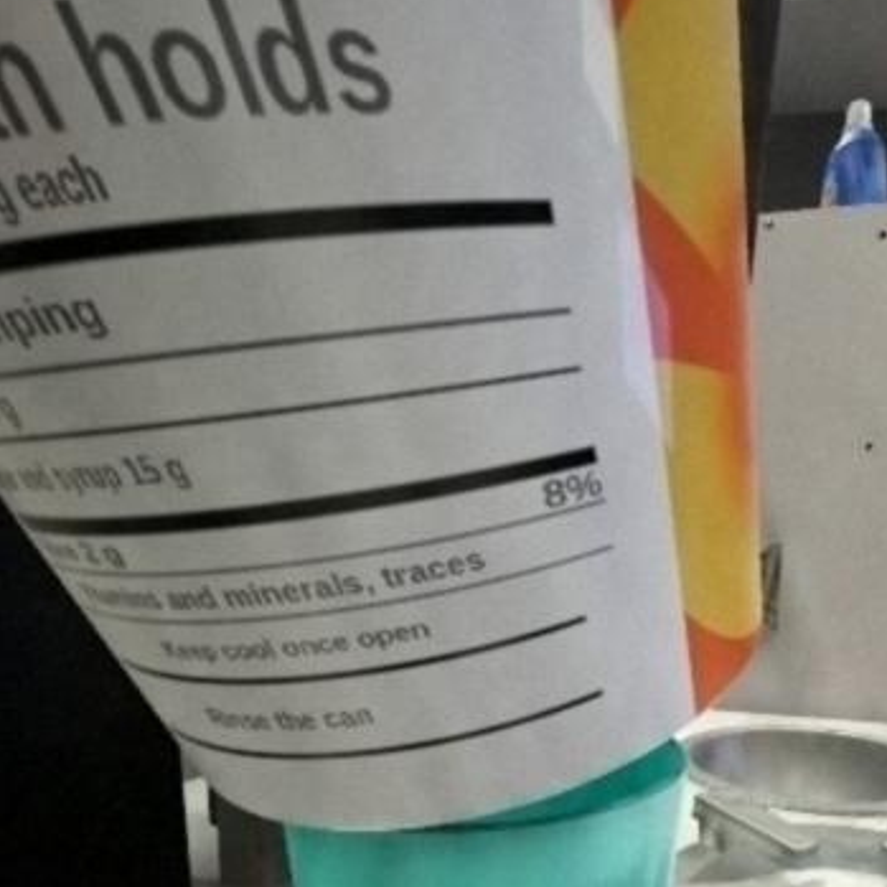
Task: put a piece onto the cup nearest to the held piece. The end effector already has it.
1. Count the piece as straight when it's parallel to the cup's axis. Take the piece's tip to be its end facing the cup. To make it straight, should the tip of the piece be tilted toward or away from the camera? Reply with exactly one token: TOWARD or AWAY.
TOWARD

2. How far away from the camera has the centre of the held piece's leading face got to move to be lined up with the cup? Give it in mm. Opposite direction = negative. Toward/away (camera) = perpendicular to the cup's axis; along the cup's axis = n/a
0.6

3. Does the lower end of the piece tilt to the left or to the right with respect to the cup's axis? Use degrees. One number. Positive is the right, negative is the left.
15

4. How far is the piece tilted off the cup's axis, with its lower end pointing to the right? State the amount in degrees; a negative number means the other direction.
15

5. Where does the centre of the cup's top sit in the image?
(504,750)

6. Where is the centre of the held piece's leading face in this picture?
(506,636)

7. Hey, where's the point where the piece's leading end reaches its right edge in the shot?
(745,585)

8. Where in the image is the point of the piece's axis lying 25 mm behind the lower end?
(444,431)

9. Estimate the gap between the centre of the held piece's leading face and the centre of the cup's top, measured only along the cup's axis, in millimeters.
15.0 mm

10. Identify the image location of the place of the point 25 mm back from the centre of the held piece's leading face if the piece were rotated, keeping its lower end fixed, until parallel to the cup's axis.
(507,435)
